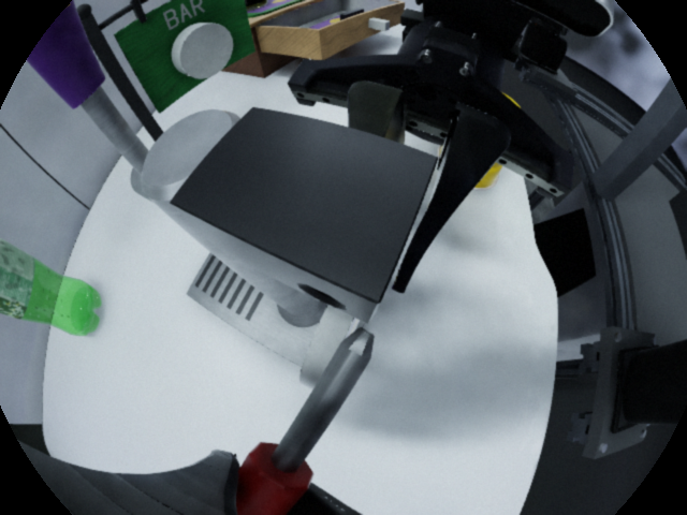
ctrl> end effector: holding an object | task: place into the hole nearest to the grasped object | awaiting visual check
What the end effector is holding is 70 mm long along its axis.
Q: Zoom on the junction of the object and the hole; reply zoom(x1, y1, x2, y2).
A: zoom(240, 260, 480, 500)
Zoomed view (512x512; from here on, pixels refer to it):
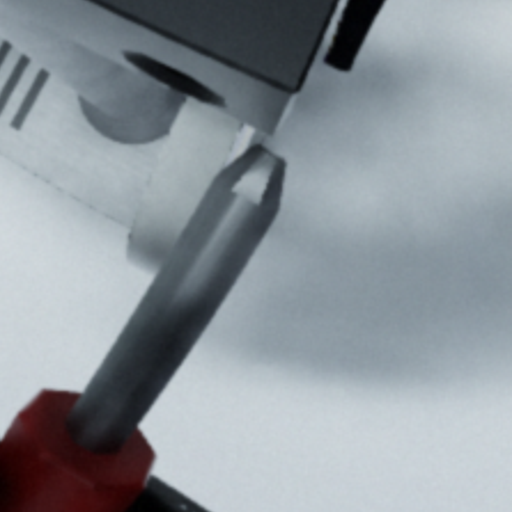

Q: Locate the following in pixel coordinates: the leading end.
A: (271, 151)

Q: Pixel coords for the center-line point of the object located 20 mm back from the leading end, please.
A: (158, 336)

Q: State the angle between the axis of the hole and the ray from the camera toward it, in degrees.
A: 81

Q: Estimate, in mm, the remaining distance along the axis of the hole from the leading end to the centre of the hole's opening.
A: 2 mm

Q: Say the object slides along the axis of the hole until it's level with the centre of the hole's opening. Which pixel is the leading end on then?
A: (279, 132)

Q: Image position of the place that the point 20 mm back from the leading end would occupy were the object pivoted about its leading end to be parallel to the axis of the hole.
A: (165, 359)

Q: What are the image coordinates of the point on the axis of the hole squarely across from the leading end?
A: (166, 95)

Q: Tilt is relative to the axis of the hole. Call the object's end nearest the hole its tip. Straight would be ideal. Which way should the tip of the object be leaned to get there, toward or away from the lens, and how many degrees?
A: Away from the lens, 12°

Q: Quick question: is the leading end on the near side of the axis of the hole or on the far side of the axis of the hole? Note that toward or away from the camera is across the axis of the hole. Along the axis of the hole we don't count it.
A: Far side

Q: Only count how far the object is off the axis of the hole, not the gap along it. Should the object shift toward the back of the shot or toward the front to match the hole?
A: Toward the front

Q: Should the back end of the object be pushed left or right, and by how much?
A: Right, 3°

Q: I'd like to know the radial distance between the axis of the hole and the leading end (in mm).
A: 10
